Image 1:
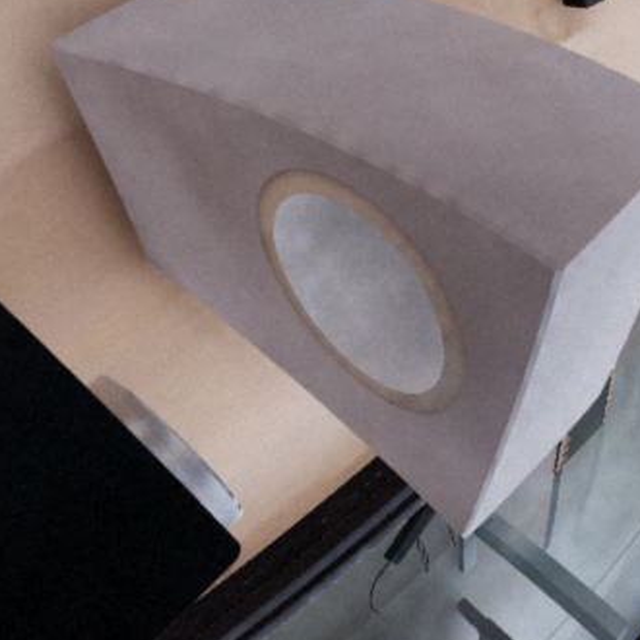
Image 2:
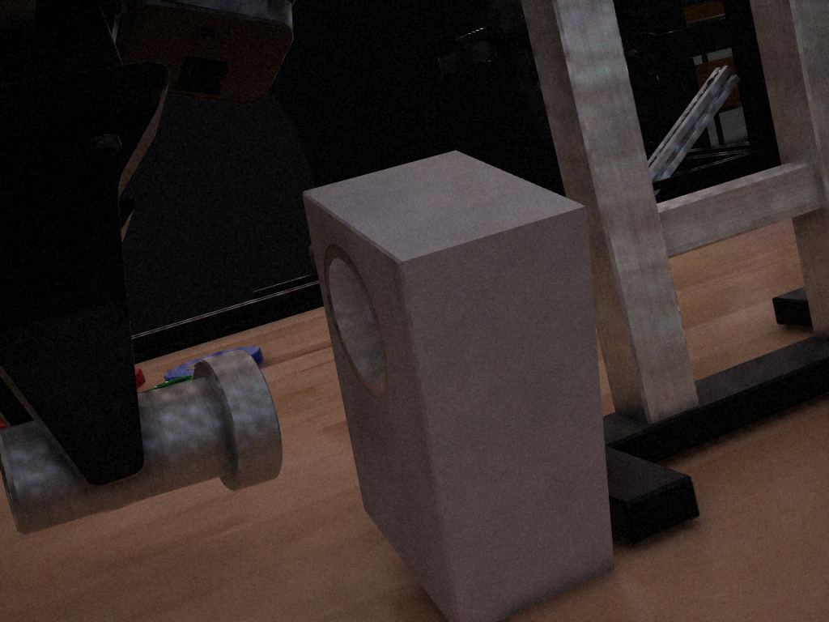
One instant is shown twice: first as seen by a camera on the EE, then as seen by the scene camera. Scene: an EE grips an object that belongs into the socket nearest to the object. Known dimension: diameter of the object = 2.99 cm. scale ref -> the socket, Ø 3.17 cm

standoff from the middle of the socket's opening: 30.3 mm
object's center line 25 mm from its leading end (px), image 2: (147, 444)
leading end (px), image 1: (171, 444)
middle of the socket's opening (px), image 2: (354, 321)
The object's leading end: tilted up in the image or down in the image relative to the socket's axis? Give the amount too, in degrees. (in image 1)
8° up
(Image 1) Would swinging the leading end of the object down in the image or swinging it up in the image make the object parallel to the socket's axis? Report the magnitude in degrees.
8° down
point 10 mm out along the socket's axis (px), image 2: (315, 333)
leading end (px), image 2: (257, 414)
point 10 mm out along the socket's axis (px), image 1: (300, 338)
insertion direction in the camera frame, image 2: [0.90, -0.29, 0.32]
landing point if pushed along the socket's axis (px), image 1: (319, 328)
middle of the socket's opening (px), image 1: (353, 297)
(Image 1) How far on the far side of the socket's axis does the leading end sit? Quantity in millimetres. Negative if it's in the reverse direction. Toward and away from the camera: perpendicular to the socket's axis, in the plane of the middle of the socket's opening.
15.8
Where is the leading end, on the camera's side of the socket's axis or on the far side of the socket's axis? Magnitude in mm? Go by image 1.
15.8 mm to the far side
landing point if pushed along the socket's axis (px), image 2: (380, 372)
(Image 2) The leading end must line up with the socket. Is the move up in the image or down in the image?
up
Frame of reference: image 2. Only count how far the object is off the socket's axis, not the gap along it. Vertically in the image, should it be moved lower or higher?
Higher
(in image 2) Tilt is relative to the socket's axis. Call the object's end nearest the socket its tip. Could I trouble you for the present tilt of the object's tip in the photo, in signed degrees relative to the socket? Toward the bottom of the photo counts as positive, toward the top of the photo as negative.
+3°
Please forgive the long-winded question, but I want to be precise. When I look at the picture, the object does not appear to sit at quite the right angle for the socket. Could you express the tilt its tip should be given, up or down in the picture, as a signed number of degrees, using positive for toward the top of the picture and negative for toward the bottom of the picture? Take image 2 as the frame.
+3°
